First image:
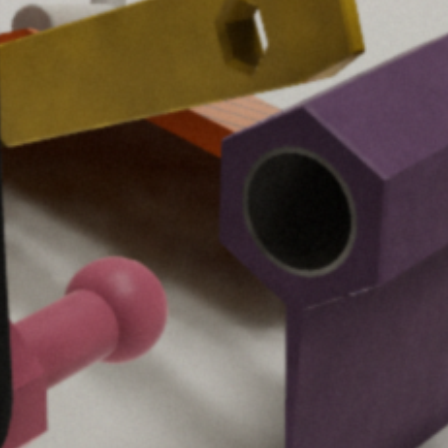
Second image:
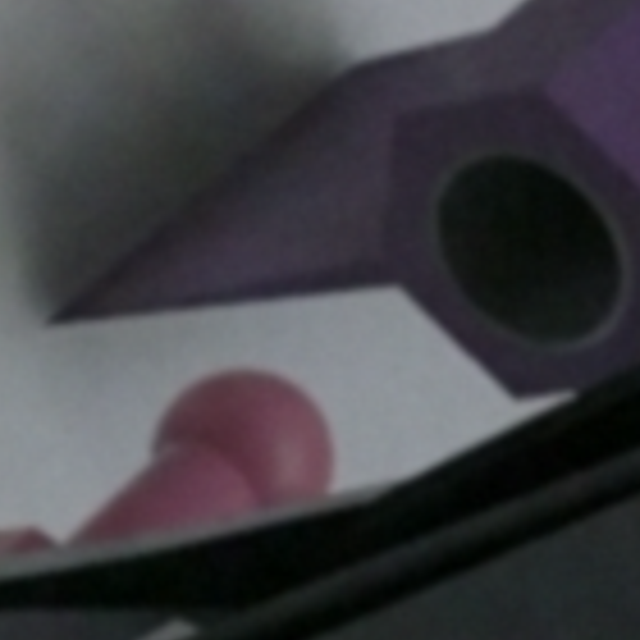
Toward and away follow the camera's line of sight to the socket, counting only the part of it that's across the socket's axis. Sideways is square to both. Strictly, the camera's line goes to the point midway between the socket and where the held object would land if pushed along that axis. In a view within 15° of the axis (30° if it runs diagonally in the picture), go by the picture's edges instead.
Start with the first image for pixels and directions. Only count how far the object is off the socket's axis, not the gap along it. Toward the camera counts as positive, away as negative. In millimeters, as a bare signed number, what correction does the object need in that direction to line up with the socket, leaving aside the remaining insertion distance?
2.4
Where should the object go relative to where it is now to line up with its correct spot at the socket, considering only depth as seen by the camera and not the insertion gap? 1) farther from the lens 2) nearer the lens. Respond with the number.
2
